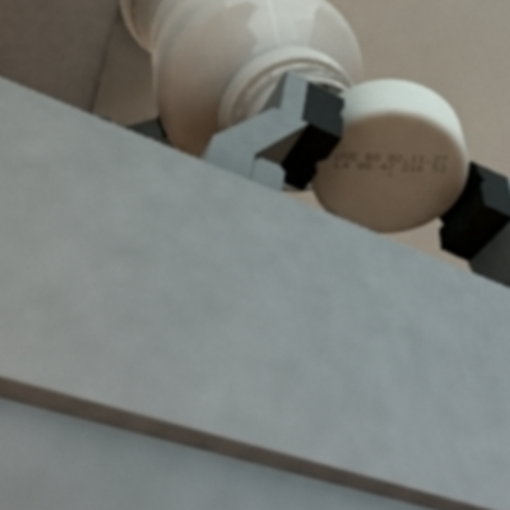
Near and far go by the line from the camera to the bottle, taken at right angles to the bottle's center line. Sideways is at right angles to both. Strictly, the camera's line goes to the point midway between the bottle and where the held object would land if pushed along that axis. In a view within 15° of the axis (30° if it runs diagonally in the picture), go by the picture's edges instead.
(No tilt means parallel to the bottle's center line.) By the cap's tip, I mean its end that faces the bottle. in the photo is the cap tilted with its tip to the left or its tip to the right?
right
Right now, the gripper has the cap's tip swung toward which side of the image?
Right
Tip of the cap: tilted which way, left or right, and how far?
22.9° to the right
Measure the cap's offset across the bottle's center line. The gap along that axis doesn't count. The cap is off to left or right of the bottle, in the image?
Right
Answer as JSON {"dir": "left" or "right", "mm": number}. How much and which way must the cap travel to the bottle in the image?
{"dir": "left", "mm": 13.2}
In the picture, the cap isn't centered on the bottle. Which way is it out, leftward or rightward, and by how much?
Rightward, 13.2 mm
